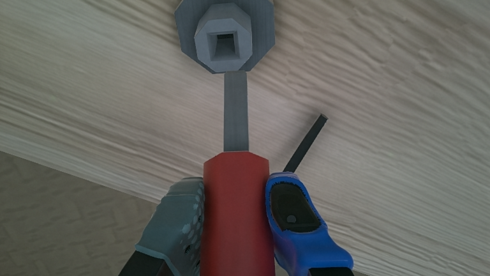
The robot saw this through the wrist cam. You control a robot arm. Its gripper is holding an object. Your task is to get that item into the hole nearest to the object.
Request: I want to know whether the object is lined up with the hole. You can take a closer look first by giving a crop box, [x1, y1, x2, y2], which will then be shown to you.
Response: [140, 0, 350, 210]
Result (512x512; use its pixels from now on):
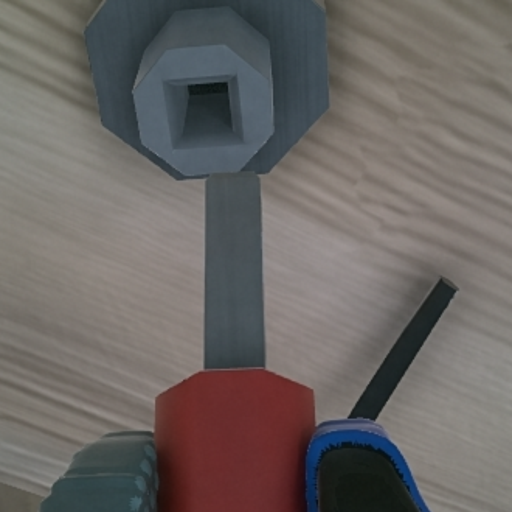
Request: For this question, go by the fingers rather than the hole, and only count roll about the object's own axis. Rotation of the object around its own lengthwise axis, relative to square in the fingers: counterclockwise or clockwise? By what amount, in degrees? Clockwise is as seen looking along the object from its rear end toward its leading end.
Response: 2° clockwise
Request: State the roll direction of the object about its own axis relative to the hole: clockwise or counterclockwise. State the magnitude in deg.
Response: 2° clockwise
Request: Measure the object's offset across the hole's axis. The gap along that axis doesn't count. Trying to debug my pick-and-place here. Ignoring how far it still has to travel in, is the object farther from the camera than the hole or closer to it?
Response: Closer
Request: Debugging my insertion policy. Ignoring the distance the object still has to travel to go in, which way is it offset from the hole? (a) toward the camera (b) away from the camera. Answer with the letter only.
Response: a
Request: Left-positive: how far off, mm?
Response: -5.8 mm
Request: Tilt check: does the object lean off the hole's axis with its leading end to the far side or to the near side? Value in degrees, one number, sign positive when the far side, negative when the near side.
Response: -23
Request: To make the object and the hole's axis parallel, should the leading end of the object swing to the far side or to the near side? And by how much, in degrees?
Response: 23° to the far side
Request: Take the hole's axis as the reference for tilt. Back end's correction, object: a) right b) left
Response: b
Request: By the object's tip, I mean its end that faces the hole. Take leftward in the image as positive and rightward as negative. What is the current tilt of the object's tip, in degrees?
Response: 4°
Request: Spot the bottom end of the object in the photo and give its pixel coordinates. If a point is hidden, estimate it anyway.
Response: (234, 184)
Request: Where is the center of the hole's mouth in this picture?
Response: (204, 113)
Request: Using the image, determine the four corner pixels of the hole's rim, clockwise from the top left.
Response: (165, 83), (234, 77), (241, 141), (175, 147)
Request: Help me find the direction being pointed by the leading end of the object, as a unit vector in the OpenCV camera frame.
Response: [-0.02, -0.87, 0.50]
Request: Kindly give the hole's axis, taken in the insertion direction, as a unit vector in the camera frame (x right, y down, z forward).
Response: [0.01, -0.60, 0.80]
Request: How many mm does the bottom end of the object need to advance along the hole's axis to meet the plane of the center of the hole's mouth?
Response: 36.5 mm
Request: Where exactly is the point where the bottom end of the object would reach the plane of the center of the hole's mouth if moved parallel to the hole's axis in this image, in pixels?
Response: (239, 85)
